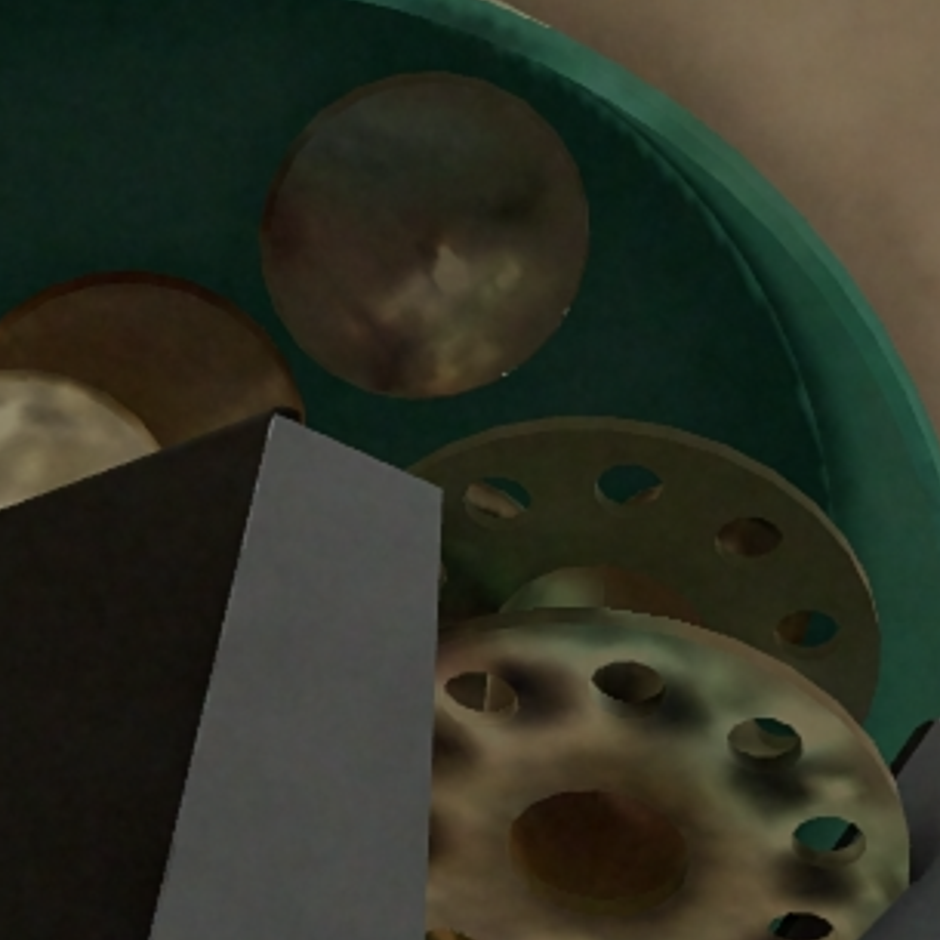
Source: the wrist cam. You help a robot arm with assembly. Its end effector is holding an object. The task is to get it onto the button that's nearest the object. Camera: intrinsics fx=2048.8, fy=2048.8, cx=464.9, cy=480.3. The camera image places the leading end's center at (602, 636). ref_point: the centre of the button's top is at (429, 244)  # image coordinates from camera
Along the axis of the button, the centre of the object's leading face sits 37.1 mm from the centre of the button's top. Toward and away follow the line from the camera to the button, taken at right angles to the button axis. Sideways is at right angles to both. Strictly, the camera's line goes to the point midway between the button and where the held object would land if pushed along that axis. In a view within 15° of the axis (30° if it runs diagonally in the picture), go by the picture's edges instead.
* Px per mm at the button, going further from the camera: 18.2
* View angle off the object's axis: 41 degrees
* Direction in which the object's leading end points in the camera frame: [0.11, -0.60, 0.79]
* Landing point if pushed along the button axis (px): (450, 359)
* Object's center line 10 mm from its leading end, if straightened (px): (670, 759)
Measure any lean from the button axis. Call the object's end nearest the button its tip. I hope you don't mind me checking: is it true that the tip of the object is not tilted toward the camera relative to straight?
No
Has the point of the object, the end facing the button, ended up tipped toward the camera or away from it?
Toward the camera
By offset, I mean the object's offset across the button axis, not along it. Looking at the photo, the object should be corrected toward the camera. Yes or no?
Yes
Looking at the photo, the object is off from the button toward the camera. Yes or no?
No
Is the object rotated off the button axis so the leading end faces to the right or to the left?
Right
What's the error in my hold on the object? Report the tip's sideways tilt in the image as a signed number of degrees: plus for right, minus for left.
22°
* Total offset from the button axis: 7 mm
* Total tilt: 23 degrees
